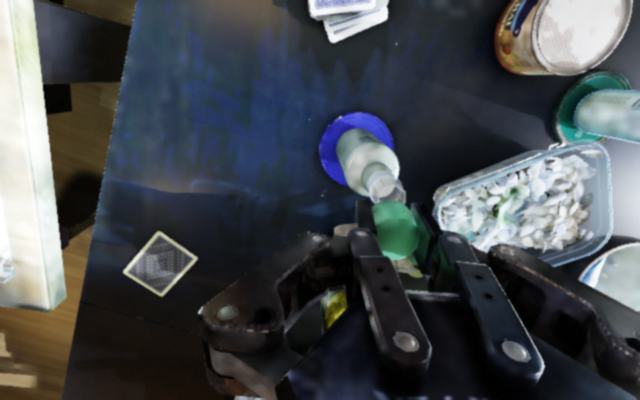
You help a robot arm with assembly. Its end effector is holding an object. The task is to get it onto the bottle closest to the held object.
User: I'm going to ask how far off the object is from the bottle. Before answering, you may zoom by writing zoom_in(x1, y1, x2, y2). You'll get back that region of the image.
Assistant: zoom_in(310, 150, 410, 250)
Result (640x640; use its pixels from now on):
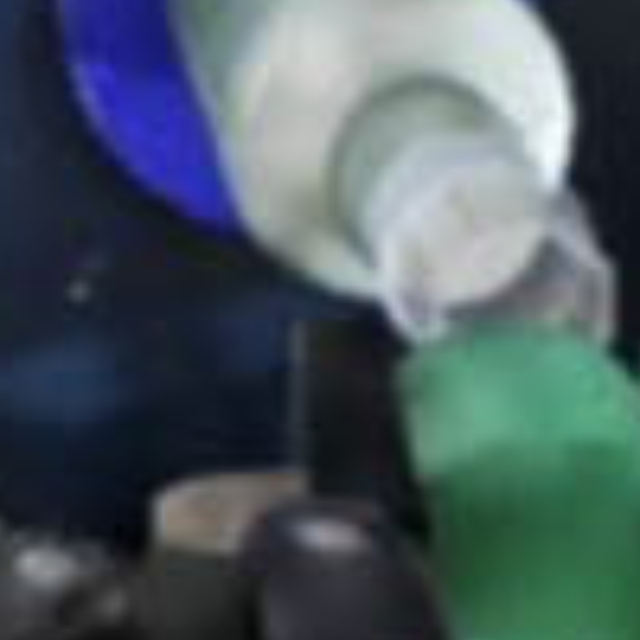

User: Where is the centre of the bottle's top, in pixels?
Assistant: (521, 312)

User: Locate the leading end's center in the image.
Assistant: (501, 449)

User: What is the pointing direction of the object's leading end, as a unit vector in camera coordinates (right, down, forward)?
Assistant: [0.06, -0.41, 0.91]

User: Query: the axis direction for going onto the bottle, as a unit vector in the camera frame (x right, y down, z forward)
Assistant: [-0.04, -0.38, 0.93]

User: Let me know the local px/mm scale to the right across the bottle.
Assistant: 9.4

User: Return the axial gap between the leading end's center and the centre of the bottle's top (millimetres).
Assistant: 36 mm

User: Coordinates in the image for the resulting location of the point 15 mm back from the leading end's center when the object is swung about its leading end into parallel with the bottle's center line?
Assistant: (548, 532)

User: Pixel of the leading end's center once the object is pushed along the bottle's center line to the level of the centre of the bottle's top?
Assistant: (415, 297)

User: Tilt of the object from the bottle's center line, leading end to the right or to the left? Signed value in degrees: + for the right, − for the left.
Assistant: 6

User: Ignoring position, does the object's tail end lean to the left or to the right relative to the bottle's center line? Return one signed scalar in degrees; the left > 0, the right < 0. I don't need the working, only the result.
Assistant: 6

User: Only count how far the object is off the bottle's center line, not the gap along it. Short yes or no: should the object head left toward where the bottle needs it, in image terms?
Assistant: No

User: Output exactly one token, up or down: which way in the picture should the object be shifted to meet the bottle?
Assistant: down

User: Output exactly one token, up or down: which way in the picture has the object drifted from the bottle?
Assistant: up

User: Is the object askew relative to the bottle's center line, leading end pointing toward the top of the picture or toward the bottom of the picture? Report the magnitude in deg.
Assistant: up, 2 degrees

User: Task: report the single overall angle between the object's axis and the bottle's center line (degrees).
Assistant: 6 degrees
